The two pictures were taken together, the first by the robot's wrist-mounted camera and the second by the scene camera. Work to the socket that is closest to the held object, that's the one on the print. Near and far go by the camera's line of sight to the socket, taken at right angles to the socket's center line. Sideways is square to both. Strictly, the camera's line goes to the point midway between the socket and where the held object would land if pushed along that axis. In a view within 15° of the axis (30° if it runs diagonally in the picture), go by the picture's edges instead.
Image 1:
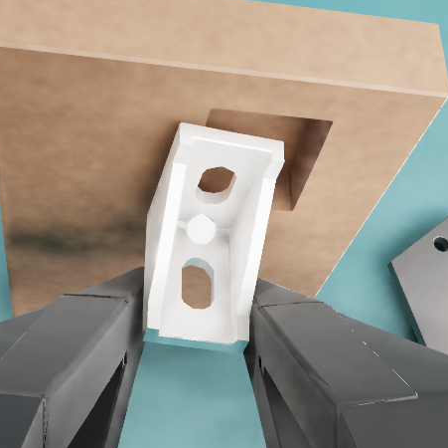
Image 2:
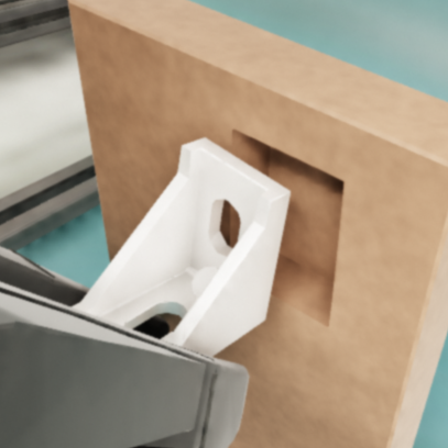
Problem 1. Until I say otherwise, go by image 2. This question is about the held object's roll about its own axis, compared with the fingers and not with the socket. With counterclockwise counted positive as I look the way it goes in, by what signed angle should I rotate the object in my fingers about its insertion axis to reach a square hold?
12.8°
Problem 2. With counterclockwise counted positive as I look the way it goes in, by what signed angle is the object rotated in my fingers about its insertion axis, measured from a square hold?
-12.8°
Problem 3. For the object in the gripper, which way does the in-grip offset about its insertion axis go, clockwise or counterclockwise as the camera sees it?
clockwise
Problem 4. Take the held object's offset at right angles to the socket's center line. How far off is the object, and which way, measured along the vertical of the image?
4.6 mm toward the top
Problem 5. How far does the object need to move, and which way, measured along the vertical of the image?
4.6 mm toward the bottom
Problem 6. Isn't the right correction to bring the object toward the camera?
Yes
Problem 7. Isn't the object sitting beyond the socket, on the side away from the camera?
Yes
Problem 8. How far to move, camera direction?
6.2 mm toward the camera.
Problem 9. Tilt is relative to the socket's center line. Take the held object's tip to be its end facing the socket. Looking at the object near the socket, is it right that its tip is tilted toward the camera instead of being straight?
No
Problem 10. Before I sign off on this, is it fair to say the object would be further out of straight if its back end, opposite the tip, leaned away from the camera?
No
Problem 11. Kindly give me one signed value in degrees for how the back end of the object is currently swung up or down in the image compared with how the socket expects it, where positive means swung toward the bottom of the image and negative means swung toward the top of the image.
-4.7°
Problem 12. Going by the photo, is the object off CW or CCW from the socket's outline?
It's off 4.6° CW.
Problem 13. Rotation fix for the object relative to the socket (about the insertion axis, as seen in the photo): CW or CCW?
CCW
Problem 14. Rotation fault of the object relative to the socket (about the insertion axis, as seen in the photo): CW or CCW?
CW
